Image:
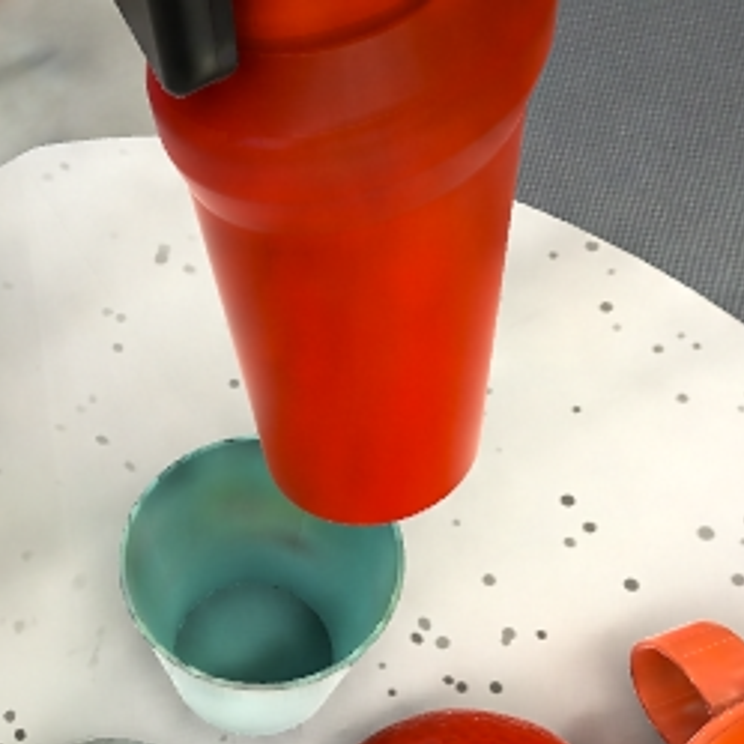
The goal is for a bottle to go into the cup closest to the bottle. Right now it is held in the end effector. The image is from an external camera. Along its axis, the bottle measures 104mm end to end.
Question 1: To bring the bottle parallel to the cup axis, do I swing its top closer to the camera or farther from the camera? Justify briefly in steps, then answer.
Lower end at (368, 444)
50 mm back along its center line: (350, 202)
If it were straight, that would be at (423, 238)
The difference has a component of 39.7 px farther from the camera
At about 7.37 px/mm, that's 39.7 / 7.37 = 5.4 mm
Its top leans asin(5.4 / 50) = 6° that way, so its lower end points closer to the camera
Answer: Closer
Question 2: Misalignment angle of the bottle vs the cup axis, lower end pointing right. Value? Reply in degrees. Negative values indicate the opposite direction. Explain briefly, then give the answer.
Lower end at (368, 444)
50 mm back along its center line: (350, 202)
If it were straight, that would be at (423, 238)
The difference has a component of 77.4 px left
At about 9.4 px/mm, that's 77.4 / 9.4 = 8.2 mm
Its top leans asin(8.2 / 50) = 9° that way, so its lower end points right
Answer: +9
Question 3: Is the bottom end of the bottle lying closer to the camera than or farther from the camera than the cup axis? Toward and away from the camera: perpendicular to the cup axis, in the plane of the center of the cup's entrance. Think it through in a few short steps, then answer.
Lower end at (368, 444), cup at (256, 556)
Gap along the axis ≈ 17.4 mm
Pushed straight in, it lands at (356, 490)
Its miss has a component of 77.4 px farther from the camera
Scale that way ≈ 5.28 px/mm
Offset = 77.4 / 5.28 = 14.7 mm
Answer: Farther
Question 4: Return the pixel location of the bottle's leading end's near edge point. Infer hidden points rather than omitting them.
(355, 529)
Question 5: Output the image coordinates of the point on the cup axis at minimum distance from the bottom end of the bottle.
(258, 517)
